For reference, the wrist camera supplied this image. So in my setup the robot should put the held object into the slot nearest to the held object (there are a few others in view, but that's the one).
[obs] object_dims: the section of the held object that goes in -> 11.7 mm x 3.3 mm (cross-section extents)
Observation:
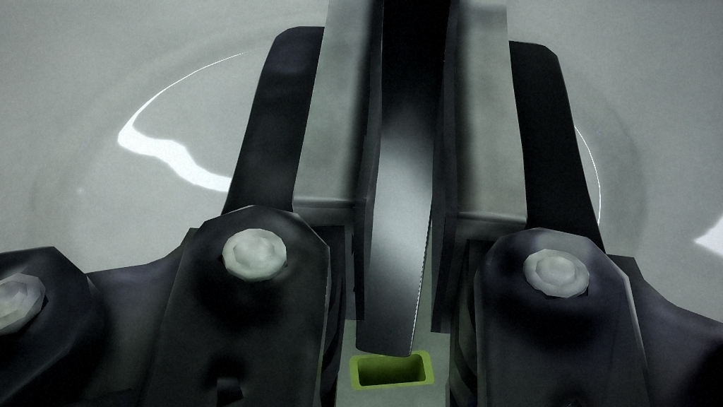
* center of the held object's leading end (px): [383, 348]
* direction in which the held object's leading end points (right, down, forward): [-0.03, 0.76, 0.65]
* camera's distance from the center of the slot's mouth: 15.5 cm
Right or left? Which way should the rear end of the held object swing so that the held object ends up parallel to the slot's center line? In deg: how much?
1° left
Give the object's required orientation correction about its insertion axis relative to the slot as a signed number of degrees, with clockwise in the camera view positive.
-14°
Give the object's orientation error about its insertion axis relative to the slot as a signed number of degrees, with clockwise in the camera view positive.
14°
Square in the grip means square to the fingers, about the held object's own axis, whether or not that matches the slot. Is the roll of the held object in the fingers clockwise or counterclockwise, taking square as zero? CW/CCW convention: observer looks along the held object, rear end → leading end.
clockwise
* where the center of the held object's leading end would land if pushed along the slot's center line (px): [379, 405]
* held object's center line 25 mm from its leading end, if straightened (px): [388, 269]
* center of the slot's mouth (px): [391, 369]
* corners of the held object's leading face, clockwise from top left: [357, 338], [411, 346], [410, 359], [354, 350]
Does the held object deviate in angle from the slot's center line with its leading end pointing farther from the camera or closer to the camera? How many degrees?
4° closer
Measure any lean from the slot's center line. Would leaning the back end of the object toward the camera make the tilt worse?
No
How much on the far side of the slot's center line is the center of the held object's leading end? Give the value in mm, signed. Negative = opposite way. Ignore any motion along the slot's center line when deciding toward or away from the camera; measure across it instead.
-9
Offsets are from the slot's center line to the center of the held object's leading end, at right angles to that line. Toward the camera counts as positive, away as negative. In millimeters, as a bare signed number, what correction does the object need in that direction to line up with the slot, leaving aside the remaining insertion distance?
-9
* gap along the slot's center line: 24 mm
